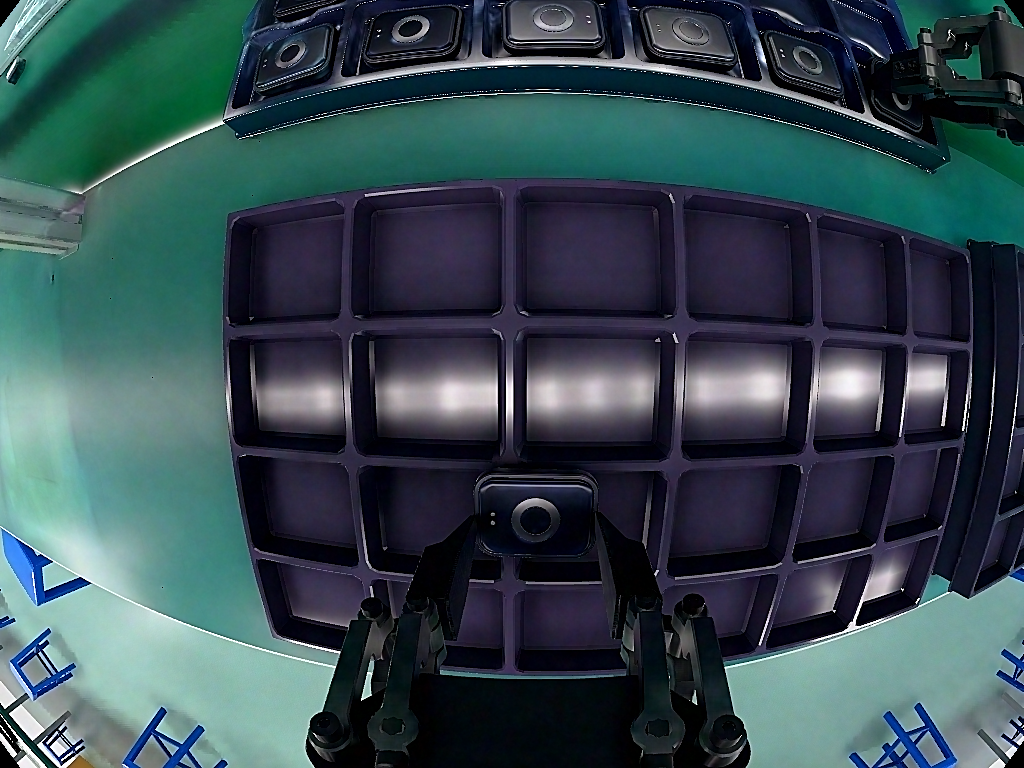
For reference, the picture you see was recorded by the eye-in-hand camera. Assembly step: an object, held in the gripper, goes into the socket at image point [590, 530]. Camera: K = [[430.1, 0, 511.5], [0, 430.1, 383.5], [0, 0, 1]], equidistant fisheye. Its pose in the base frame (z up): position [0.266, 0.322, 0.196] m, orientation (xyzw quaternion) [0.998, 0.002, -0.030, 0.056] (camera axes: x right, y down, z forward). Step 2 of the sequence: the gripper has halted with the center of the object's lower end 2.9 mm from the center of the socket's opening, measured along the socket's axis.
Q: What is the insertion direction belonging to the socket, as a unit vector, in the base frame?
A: [0.00, 0.00, -1.00]
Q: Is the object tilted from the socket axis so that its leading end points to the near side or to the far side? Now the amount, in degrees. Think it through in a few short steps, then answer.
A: If it were straight, the object would be seen about 23° from end-on
It's seen about 23° from end-on
Its back end leans 23 - 23 = 0°
Answer: 0°
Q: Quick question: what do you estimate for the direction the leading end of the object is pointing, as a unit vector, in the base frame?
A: [0.01, 0.00, -1.00]
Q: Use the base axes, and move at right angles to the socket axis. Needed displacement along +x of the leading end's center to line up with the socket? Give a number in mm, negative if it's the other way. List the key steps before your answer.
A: Move right ≈ 22.5 mm, along [0.99, 0.15, 0.00]
Move to the far side ≈ 14.8 mm, along [0.15, -0.99, 0.00]
x: 22.5 × 0.99 + 14.8 × 0.15 = 24.5 mm
Answer: 24.5
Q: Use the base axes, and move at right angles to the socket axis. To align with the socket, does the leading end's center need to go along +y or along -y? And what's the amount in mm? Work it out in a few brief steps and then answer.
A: Move right ≈ 22.5 mm, along [0.99, 0.15, 0.00]
Move to the far side ≈ 14.8 mm, along [0.15, -0.99, 0.00]
y: 22.5 × 0.15 + 14.8 × -0.99 = -11.3 mm
Answer: -y, 11.3 mm
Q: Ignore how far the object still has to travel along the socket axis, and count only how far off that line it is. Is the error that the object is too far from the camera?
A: No
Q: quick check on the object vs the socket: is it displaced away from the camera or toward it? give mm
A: toward the camera, 14.8 mm
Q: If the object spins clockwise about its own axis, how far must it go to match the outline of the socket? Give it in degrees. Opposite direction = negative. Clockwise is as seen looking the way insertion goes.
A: 0
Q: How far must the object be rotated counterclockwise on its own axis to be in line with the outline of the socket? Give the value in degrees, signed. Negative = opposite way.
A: 0
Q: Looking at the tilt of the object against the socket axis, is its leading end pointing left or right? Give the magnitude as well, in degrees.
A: 0°
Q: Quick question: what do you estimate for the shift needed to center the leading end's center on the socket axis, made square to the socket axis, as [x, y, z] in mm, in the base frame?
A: [24.5, -11.2, 0.0]
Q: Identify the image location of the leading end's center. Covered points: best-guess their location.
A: (536, 510)
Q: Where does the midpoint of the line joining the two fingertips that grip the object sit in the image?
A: (535, 518)
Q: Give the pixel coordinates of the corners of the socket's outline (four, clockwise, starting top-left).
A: (514, 470), (670, 469), (656, 580), (513, 582)
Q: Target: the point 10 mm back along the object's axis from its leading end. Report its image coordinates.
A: (535, 520)
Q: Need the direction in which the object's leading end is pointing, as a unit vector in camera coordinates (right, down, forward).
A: [0.07, -0.11, 0.99]
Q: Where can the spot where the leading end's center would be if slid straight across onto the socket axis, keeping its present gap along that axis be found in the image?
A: (591, 533)
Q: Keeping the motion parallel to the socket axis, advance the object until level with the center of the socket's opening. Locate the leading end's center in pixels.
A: (536, 507)
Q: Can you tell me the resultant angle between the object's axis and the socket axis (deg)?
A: 0°
